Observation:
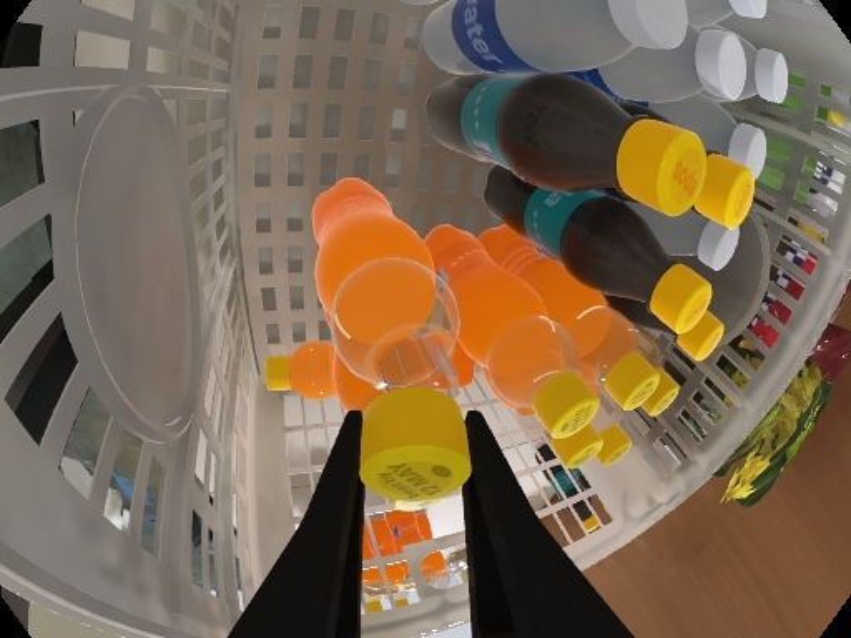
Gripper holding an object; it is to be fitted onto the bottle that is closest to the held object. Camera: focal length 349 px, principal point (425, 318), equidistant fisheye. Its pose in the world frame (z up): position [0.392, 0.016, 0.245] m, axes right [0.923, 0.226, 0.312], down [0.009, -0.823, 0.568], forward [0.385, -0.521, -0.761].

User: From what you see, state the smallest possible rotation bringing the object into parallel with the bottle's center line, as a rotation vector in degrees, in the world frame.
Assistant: [-2, 14, 0]

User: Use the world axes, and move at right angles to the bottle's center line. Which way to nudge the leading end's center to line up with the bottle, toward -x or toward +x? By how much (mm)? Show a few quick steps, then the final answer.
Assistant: Move to the right ≈ 6.2 mm, along [0.89, 0.45, 0.00]
Move further from the camera ≈ 2.2 mm, along [0.45, -0.89, 0.00]
x: 6.2 × 0.89 + 2.2 × 0.45 = 6.5 mm
Answer: 6.5 mm +x

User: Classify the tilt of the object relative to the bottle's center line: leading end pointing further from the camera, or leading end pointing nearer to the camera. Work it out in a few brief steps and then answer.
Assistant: Leading end at (412, 420)
10 mm back along its center line: (414, 450)
If it were straight, that would be at (423, 449)
The difference has a component of 1.6 px nearer to the camera
At about 1.92 px/mm, that's 1.6 / 1.92 = 0.8 mm
Its back end leans asin(0.8 / 10) = 5° that way, so its leading end points further from the camera
Answer: Further

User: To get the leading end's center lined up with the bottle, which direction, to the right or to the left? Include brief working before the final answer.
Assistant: Leading end at (412, 420), bottle at (425, 395)
Gap along the axis ≈ 8.4 mm
Pushed straight on, it lands at (404, 399)
Its miss has a component of 21.0 px to the left
Scale that way ≈ 3.37 px/mm
Offset = 21.0 / 3.37 = 6.2 mm
Answer: Right

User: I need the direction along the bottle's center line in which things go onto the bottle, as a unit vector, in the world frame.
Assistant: [0.00, 0.00, -1.00]

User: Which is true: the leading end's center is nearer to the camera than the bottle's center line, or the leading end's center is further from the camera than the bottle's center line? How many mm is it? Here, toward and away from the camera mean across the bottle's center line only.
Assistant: 2.2 mm nearer

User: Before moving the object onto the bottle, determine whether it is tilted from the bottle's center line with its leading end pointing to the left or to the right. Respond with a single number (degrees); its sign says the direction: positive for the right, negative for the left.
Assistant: 14

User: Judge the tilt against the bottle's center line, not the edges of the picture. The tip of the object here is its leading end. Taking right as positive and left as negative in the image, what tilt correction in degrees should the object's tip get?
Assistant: -14°
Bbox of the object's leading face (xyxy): [362, 386, 461, 448]
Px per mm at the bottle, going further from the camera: 2.1
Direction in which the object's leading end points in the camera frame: [-0.07, -0.58, 0.82]
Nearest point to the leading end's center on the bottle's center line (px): (435, 416)
